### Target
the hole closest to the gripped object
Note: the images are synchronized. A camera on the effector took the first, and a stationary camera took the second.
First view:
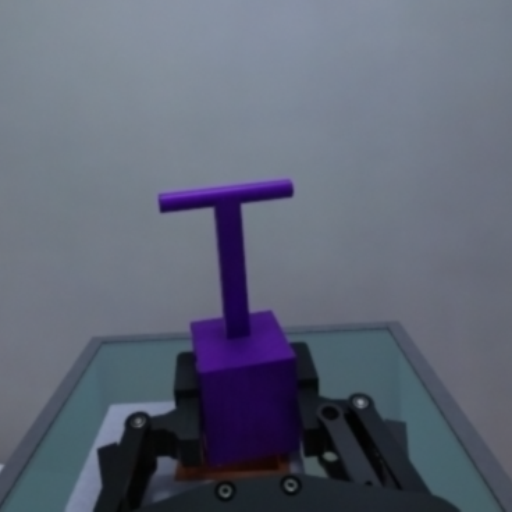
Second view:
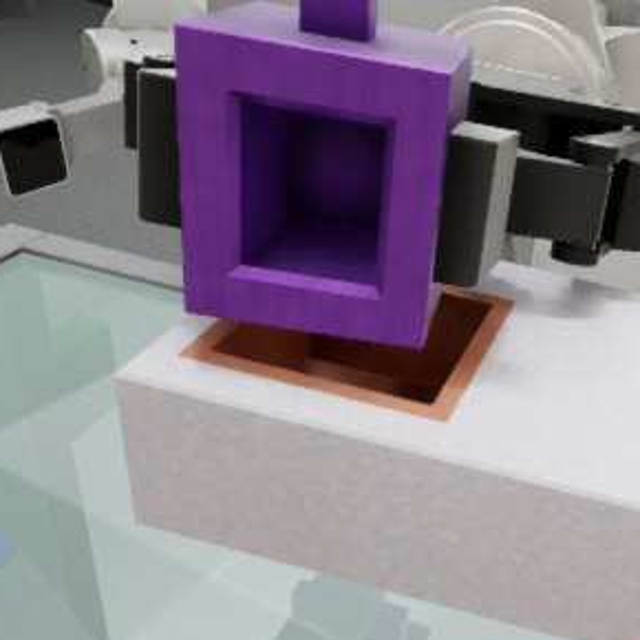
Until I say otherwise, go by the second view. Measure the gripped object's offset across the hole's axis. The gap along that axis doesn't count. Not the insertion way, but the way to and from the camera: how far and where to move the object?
1 mm closer to the camera

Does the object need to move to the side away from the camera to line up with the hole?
No

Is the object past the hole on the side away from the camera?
Yes

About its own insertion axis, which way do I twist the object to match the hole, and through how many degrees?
Clockwise, through 10 degrees.

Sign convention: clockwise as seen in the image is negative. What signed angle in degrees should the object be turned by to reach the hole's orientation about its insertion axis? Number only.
-10

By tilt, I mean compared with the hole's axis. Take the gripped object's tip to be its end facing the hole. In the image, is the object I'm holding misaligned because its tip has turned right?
No

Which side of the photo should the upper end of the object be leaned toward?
The left.

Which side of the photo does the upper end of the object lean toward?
The right.

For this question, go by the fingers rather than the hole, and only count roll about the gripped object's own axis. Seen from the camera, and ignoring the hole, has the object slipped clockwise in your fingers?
No

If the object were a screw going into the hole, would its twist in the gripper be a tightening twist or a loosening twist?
It would be a loosening twist of 7 degrees.

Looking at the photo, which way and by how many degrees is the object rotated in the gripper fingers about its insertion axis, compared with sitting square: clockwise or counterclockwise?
counterclockwise, 7°

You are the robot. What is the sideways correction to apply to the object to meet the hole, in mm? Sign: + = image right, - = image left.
+5 mm

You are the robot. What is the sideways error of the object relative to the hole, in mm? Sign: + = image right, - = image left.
-5 mm

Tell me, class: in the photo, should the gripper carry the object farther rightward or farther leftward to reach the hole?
It should carry it farther rightward.

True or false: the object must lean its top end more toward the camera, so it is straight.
True
